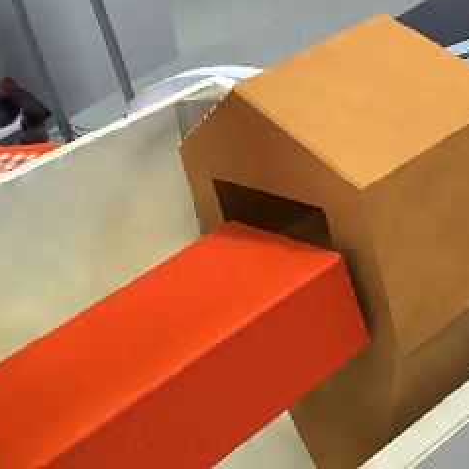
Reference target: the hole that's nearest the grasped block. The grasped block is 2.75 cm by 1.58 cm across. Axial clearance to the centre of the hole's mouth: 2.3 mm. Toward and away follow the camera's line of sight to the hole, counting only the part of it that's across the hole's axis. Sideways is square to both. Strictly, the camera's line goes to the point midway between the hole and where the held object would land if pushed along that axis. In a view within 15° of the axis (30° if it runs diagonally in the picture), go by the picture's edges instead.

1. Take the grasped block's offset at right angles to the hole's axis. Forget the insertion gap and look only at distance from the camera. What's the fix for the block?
Move it away from the camera.
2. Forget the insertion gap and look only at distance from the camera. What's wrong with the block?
Too close to the camera.
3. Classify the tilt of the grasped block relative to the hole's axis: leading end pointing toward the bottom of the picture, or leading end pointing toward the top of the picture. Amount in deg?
1.2° up
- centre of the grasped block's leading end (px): [296, 276]
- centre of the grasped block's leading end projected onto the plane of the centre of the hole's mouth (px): [307, 269]
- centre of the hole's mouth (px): [274, 237]
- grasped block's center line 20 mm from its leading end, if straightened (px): [198, 339]
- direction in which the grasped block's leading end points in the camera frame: [0.81, -0.41, 0.41]
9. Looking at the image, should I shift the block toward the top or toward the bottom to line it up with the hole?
Shift it toward the top of the image.
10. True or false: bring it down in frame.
False
